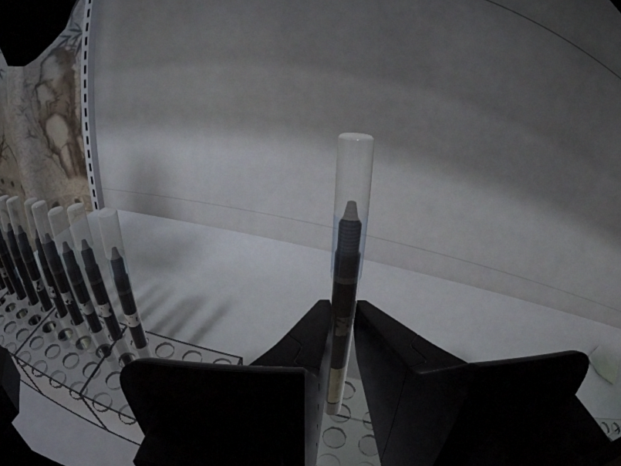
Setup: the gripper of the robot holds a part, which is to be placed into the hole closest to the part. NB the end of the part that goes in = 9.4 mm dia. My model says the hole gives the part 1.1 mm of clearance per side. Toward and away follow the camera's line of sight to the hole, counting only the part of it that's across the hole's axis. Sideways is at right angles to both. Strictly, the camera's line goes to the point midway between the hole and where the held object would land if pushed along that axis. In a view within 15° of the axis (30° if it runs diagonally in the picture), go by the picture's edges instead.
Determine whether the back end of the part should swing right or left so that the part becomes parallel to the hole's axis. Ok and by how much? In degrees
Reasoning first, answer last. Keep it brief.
Leading end at x=331, y=408
50 mm back along its center line: x=338, y=347
If it were straight, that would be at x=352, y=348
The difference has a component of 13.7 px left
At about 2.44 px/mm, that's 13.7 / 2.44 = 5.6 mm
Its back end leans asin(5.6 / 50) = 6° that way, so its leading end points right
So: right, 6°

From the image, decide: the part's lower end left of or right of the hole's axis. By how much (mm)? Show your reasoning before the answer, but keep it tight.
Leading end at x=331, y=408, hole at x=340, y=412
Gap along the axis ≈ 1.9 mm
Pushed straight in, it lands at x=330, y=410
Its miss has a component of 9.4 px left
Scale that way ≈ 1.86 px/mm
Offset = 9.4 / 1.86 = 5.1 mm
So: left, 5.1 mm

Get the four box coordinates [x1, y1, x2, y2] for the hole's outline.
[329, 403, 350, 421]

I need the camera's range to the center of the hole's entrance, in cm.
16.7 cm

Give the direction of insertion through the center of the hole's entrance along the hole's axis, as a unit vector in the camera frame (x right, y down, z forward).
[-0.13, 0.80, 0.59]

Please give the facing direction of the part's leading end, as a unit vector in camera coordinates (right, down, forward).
[-0.01, 0.81, 0.59]

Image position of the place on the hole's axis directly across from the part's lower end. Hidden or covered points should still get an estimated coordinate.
x=340, y=410
